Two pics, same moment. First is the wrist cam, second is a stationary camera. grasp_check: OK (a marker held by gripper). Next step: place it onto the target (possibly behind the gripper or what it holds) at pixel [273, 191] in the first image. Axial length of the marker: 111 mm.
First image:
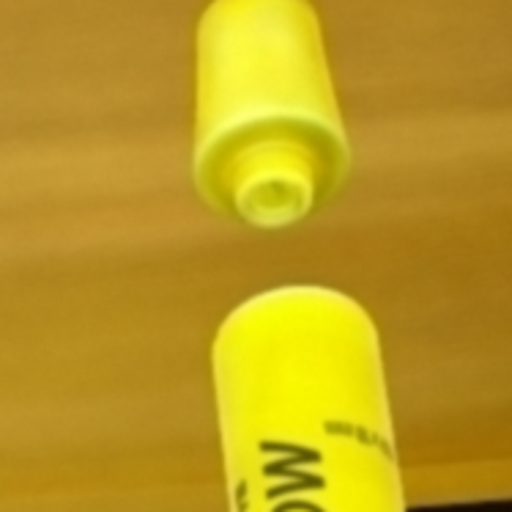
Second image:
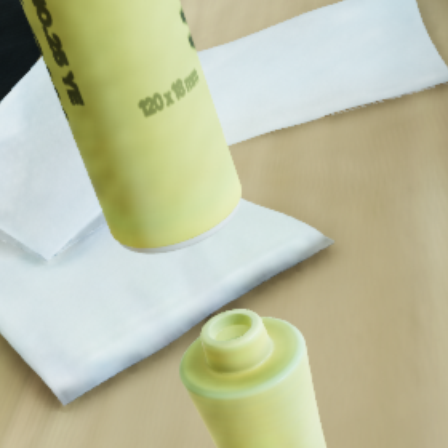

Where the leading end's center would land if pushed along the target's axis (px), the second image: (221, 340)
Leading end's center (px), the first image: (292, 339)
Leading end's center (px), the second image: (177, 217)
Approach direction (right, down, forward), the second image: [0.39, 0.80, 0.47]
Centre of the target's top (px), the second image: (233, 336)
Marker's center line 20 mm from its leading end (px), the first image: (313, 481)
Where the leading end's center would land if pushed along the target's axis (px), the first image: (278, 201)
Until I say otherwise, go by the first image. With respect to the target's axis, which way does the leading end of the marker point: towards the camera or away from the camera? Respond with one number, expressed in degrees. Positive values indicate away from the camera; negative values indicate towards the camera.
0
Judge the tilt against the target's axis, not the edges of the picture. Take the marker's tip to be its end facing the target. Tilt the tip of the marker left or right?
Right
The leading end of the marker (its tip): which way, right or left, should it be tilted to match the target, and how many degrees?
Right, 2°
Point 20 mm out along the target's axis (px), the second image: (192, 221)
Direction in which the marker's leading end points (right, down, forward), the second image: [0.39, 0.78, 0.49]
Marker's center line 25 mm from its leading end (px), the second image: (117, 50)
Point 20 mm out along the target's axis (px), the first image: (286, 319)
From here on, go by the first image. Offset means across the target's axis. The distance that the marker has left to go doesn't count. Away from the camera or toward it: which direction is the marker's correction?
Toward the camera.
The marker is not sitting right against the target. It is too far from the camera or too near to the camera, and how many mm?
Too far from the camera, by 1.6 mm.
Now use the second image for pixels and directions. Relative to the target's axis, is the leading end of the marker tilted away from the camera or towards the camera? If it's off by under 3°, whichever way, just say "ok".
ok
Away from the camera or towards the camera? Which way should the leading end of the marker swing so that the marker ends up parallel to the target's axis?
Towards
